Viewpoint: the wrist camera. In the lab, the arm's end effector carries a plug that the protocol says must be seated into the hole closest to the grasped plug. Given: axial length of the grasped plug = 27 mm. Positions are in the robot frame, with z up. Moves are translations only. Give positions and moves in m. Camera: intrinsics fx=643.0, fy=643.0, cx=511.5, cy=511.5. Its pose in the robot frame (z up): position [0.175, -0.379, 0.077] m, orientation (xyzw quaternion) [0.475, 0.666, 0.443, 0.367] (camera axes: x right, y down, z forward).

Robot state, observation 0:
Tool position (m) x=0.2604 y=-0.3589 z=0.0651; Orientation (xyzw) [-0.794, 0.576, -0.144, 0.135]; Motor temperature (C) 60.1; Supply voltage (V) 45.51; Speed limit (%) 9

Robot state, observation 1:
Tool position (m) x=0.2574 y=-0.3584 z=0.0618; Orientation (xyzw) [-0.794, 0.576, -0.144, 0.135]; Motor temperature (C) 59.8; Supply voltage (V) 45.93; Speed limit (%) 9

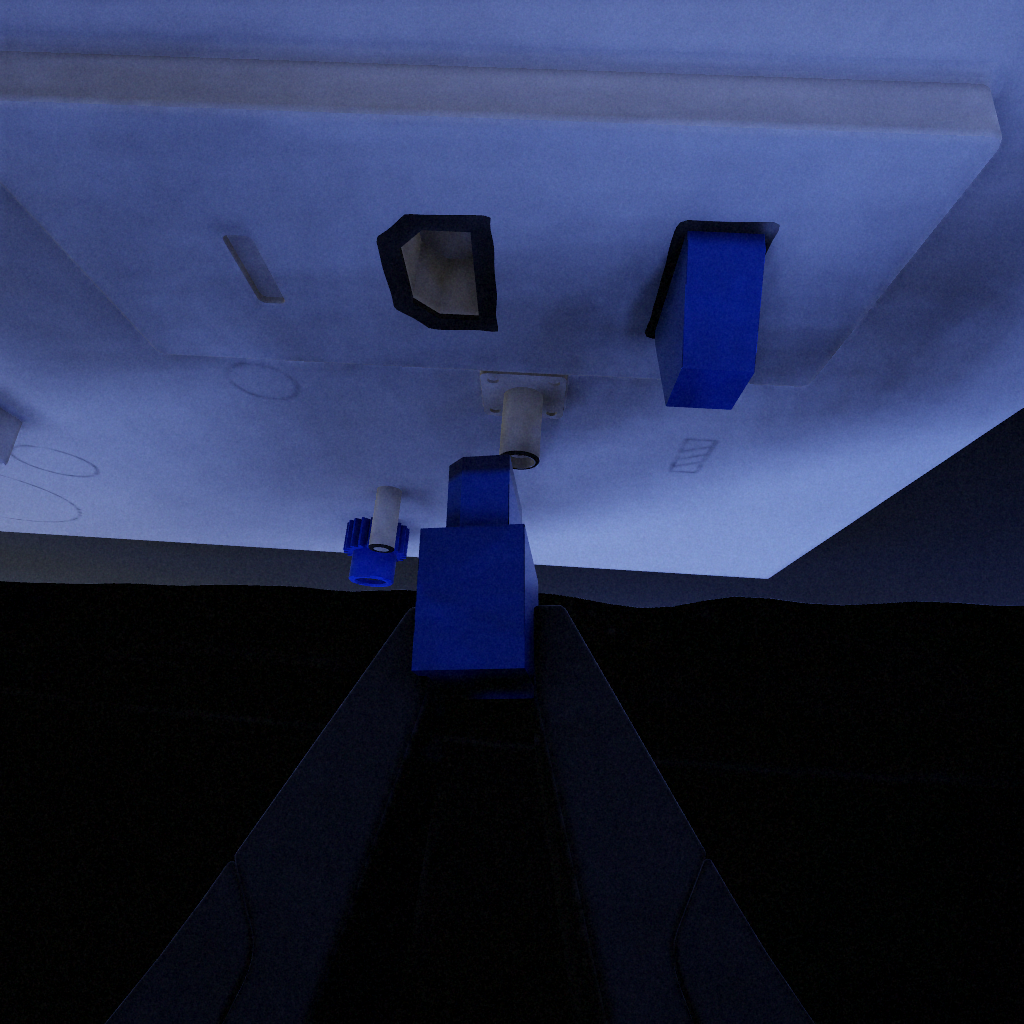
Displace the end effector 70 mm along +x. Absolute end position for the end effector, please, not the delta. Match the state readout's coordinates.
x=0.3274 y=-0.3584 z=0.0618
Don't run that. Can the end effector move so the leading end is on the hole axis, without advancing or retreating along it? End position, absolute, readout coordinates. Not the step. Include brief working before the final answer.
Now at x=0.2574 y=-0.3584 z=0.0618
Move by x=-0.0032 y=-0.0098 z=0.0000
x: 0.2574 - 0.0032 = 0.2542
y: -0.3584 - 0.0098 = -0.3682
z: 0.0618 + 0.0000 = 0.0618
Final answer: x=0.2542 y=-0.3682 z=0.0618
